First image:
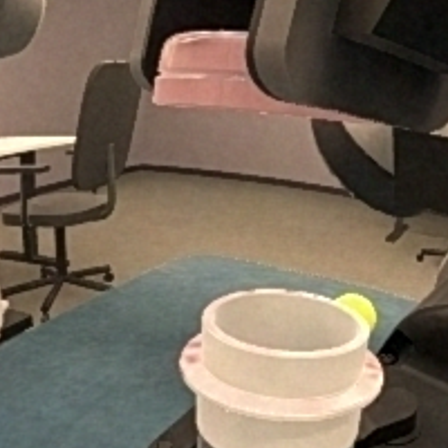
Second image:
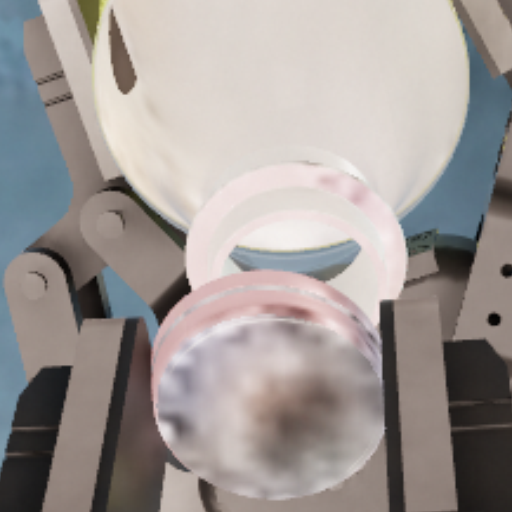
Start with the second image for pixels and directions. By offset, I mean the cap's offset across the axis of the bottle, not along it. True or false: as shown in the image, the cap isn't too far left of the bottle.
False

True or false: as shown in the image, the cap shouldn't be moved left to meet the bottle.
True

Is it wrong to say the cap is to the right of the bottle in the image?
Yes

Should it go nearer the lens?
No

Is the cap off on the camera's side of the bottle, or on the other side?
the camera's side
